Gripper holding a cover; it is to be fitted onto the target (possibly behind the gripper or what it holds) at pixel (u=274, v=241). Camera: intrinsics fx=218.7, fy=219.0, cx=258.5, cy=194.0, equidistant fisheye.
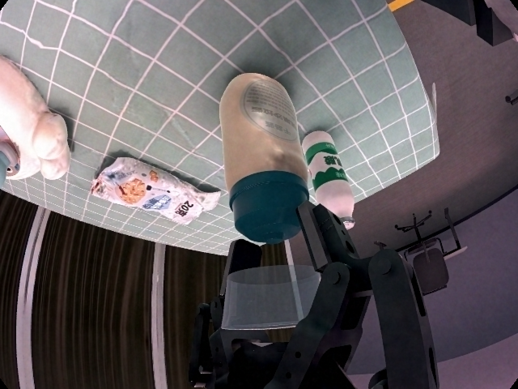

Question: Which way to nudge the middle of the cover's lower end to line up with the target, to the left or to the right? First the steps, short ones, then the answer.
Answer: Leading end at x=273, y=276, target at x=274, y=241
Gap along the axis ≈ 19.6 mm
Pushed straight on, it lands at x=269, y=241
Its miss has a component of 4.9 px to the left
Scale that way ≈ 1.82 px/mm
Offset = 4.9 / 1.82 = 2.7 mm
=> Right
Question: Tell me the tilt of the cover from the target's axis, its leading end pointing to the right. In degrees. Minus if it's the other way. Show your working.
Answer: Leading end at x=273, y=276
20 mm back along its center line: x=276, y=314
If it were straight, that would be at x=277, y=314
The difference has a component of 1.4 px to the left
At about 2.01 px/mm, that's 1.4 / 2.01 = 0.7 mm
Its tail end leans asin(0.7 / 20) = 2° that way, so its leading end points to the right
=> 2
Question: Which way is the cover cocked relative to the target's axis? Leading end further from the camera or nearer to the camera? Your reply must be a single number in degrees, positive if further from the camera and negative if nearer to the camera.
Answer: 2
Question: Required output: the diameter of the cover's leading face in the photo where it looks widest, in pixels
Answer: 93 px
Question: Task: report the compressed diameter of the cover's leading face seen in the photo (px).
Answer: 19 px
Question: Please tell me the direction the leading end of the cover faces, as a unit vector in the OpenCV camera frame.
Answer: [-0.05, -0.84, 0.55]
